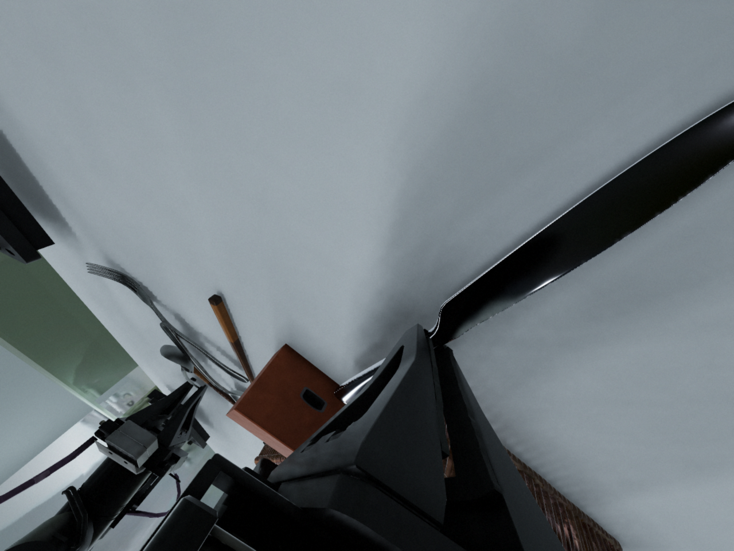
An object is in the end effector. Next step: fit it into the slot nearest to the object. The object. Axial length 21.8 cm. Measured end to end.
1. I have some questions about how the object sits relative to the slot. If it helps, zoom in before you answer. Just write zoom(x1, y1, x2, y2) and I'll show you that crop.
zoom(280, 330, 400, 450)
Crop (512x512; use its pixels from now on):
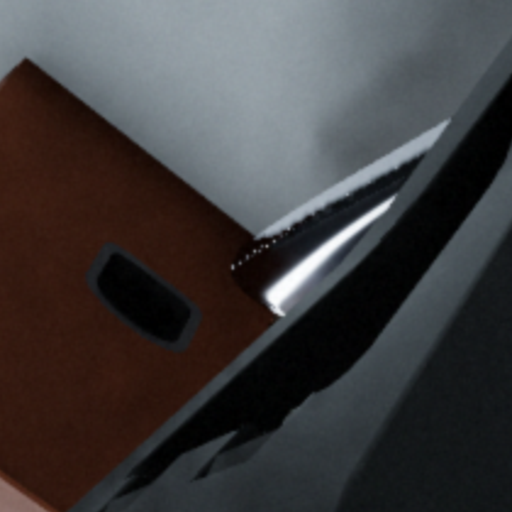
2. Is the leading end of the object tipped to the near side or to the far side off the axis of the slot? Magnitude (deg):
far side, 0.7 deg
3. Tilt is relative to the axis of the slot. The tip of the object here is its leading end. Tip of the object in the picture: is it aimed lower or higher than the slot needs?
lower
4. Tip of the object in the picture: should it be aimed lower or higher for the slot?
higher
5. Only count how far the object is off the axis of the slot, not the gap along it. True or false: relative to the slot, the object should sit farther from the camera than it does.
False
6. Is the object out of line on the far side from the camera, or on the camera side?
On the far side from the camera, 6.6 mm.
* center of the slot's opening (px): x=143, y=299
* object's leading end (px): x=257, y=294
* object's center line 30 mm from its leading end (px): x=342, y=238
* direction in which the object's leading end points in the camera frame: [-0.51, 0.60, 0.62]
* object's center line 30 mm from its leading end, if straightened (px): x=351, y=261
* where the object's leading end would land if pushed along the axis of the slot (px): x=181, y=321
